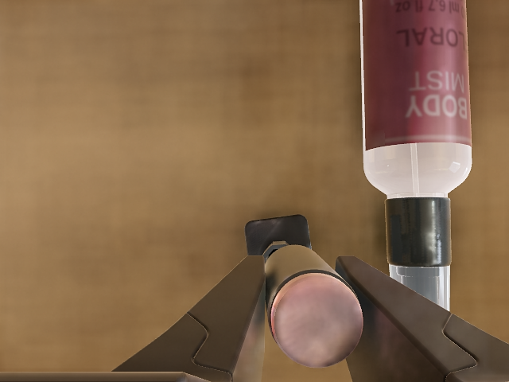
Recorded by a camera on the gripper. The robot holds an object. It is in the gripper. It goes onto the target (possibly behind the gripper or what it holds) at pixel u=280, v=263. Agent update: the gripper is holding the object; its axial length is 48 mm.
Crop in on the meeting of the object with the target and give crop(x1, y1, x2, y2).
crop(240, 200, 370, 330)
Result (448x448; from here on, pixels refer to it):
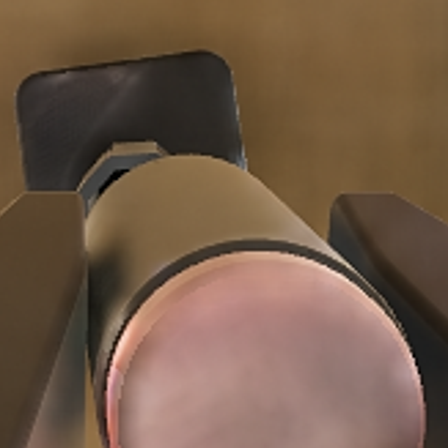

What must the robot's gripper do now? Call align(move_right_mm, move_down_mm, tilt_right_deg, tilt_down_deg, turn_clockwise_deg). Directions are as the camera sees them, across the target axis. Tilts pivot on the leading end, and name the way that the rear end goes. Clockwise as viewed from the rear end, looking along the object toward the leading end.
align(-3.7, -1.4, -3, -3, 0)

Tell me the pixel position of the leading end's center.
(187, 265)

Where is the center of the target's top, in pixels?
(138, 217)

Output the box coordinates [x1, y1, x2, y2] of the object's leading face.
[76, 154, 299, 376]

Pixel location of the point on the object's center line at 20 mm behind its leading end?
(213, 315)

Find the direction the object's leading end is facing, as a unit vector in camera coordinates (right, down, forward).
[0.00, 0.02, 1.00]

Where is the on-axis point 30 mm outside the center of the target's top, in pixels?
(140, 246)

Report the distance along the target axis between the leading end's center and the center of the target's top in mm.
Unclear from nearly end-on: about 20 to 37 mm. A side view would help.

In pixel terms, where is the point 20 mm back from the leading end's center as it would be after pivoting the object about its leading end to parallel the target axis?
(198, 298)

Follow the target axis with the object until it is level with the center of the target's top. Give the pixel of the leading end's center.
(176, 232)
